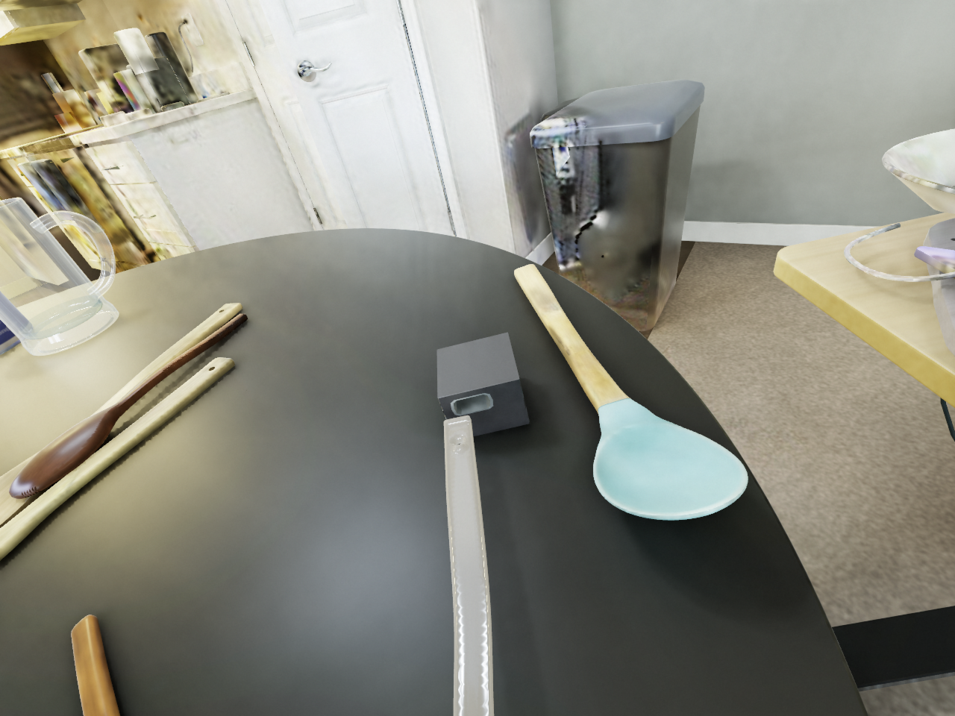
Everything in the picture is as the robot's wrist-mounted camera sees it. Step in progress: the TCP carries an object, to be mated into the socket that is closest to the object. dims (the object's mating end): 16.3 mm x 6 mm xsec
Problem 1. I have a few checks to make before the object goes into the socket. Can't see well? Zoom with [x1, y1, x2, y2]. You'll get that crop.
[380, 370, 510, 500]
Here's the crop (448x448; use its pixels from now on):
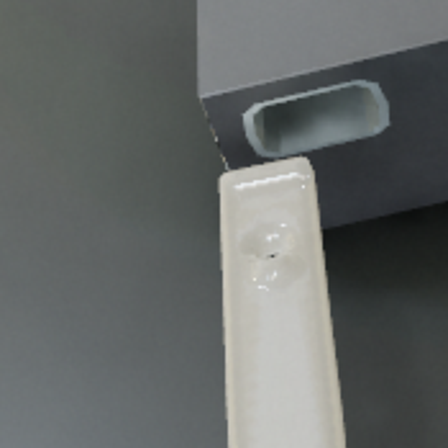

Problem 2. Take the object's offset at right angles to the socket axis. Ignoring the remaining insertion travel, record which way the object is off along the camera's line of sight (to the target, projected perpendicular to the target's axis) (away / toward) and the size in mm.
Away, 4 mm

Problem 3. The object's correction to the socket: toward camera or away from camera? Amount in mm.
Toward camera, 4 mm.

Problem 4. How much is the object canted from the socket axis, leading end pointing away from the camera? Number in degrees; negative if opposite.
4

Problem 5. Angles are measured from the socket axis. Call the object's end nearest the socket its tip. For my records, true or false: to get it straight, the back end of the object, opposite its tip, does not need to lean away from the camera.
False

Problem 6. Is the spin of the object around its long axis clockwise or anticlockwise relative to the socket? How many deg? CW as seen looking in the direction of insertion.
clockwise, 3°

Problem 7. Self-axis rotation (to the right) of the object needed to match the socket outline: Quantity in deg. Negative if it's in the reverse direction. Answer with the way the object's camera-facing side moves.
-3
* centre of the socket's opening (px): (316, 119)
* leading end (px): (266, 172)
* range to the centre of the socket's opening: 25.9 cm
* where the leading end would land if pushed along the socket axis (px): (264, 141)
